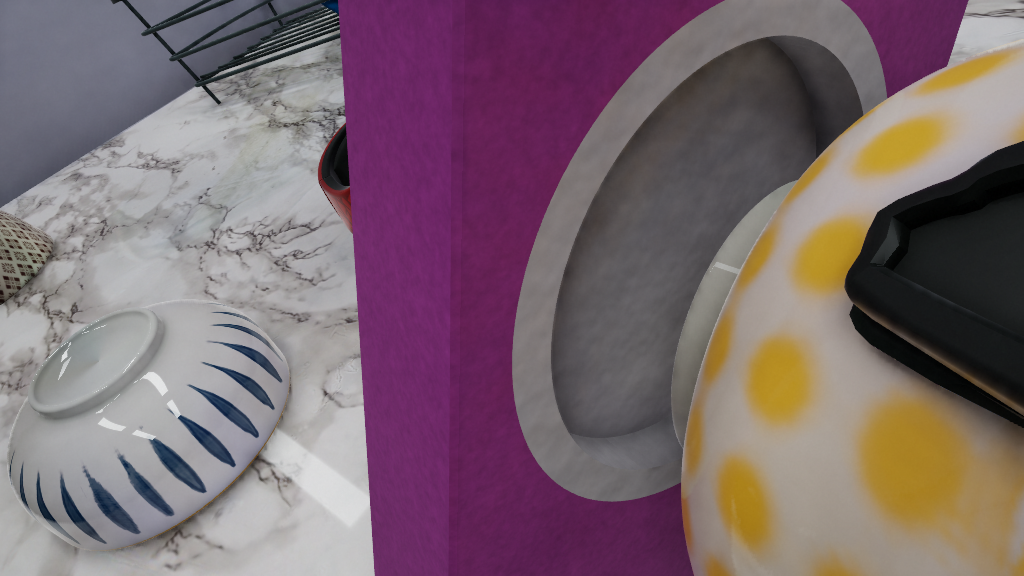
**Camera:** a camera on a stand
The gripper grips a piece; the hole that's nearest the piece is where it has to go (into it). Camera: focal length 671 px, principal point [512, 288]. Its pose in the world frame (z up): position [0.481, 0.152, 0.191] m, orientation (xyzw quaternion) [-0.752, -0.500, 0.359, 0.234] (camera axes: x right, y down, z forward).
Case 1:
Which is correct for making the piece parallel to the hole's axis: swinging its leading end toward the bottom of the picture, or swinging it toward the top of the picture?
up

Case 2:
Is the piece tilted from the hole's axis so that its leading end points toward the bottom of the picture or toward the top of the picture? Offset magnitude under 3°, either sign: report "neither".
down

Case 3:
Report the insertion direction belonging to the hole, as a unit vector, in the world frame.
[-0.92, -0.38, 0.00]

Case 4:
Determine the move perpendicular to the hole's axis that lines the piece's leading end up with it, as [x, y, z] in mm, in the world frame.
[1.0, -2.3, 12.4]

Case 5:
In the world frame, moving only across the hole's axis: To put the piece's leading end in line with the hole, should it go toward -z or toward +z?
+z

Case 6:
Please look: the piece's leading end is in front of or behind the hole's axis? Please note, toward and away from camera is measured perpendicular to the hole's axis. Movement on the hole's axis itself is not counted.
behind

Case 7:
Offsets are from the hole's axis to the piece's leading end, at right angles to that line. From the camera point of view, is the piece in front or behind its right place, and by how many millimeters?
Behind, 12 mm

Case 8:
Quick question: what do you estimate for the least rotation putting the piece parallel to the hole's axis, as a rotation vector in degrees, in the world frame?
[-1, 1, -5]

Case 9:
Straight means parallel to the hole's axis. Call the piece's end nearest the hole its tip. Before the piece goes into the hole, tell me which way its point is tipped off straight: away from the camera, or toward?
Toward

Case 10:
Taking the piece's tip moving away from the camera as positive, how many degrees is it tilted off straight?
-2°
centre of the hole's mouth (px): [729, 276]
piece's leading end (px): [764, 326]
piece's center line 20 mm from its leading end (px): [878, 372]
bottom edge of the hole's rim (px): [624, 469]
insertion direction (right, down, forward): [-0.57, -0.39, 0.72]
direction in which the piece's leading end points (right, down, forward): [-0.63, -0.32, 0.71]
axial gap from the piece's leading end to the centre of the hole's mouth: 4 mm
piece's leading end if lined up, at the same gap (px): [749, 285]
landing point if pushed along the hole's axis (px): [745, 317]
